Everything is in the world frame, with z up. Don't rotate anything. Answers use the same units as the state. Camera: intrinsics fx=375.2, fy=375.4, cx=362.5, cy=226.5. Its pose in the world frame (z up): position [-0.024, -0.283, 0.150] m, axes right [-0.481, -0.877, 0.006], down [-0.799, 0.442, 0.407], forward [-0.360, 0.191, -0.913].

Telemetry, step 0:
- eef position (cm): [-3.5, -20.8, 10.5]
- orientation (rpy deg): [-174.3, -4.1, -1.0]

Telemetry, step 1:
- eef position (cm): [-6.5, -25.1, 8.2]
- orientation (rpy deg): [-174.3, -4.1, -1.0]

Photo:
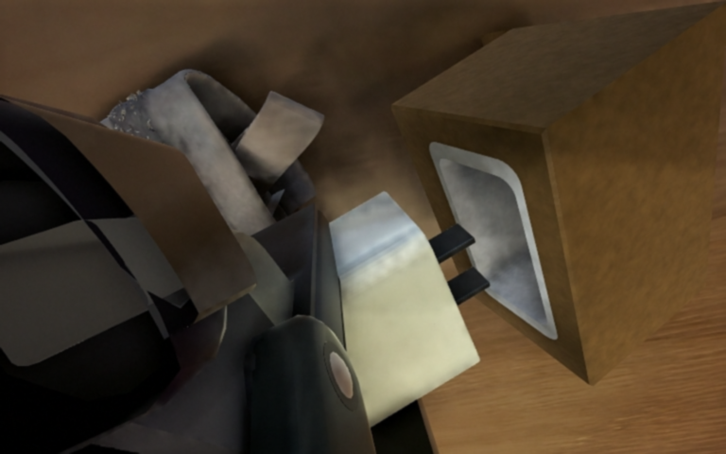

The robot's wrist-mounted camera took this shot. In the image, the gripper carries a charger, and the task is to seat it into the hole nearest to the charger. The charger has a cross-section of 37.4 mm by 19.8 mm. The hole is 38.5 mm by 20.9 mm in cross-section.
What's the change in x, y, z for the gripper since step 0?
[-3.0, -4.3, -2.3]
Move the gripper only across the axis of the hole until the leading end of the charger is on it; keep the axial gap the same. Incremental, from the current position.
[-0.2, 0.1, -0.1]
